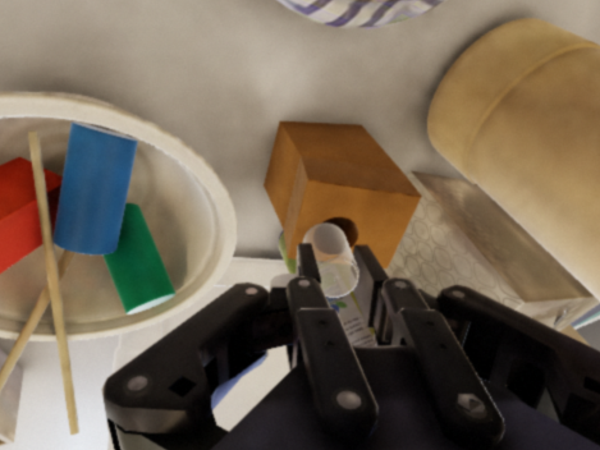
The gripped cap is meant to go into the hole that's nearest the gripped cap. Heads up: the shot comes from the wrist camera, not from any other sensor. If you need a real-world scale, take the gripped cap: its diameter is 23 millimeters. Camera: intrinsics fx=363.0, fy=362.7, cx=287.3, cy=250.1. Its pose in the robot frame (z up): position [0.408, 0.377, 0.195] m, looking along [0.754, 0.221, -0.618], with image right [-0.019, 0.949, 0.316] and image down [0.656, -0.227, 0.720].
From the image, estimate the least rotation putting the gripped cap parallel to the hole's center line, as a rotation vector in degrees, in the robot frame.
[-2, 11, 2]

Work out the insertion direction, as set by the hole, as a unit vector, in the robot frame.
[0.20, 0.22, -0.95]

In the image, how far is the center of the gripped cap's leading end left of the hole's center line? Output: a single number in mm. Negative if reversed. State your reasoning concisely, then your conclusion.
Leading end at (324, 243), hole at (335, 236)
Gap along the axis ≈ 4.8 mm
Pushed straight in, it lands at (322, 237)
Its miss has a component of 12.8 px left
Scale that way ≈ 1.87 px/mm
Offset = 12.8 / 1.87 = 6.8 mm
Answer: 6.8

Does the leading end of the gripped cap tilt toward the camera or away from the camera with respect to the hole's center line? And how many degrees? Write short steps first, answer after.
If it were straight, the gripped cap would be seen about 38° from end-on
It's seen about 26° from end-on
Its back end leans 38 - 26 = 12° toward the camera, so its leading end points away from the camera
Answer: away, 12°

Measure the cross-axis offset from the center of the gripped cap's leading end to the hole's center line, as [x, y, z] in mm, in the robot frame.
[-0.4, 6.9, 1.6]
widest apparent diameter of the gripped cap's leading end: 44 px
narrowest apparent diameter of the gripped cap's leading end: 39 px
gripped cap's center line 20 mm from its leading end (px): (330, 260)
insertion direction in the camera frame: [-0.09, -0.60, 0.79]
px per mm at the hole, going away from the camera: 1.5
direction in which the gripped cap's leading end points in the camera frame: [-0.05, -0.44, 0.90]
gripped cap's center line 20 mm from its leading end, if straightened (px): (331, 267)
